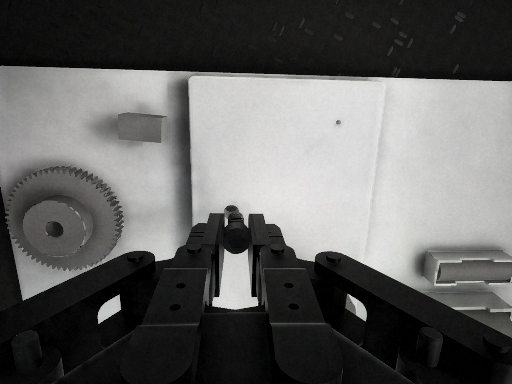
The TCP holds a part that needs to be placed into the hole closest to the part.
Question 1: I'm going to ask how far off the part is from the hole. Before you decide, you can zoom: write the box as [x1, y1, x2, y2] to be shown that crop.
[180, 180, 280, 280]
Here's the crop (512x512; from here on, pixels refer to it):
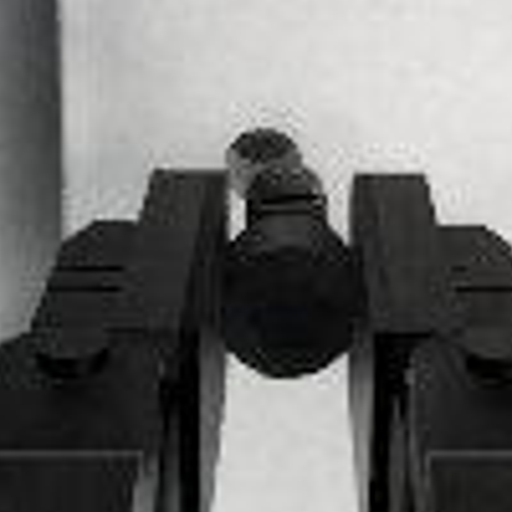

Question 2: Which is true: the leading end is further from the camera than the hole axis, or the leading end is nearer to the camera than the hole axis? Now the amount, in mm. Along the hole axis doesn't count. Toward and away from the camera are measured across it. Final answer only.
3 mm nearer

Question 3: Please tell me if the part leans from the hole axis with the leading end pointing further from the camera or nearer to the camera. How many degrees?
0°
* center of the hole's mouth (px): (262, 167)
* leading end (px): (286, 199)
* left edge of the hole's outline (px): (222, 168)
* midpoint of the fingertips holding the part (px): (288, 301)
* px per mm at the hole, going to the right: 8.8
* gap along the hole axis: 19 mm
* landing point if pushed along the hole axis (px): (285, 139)
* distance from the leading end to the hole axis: 4 mm
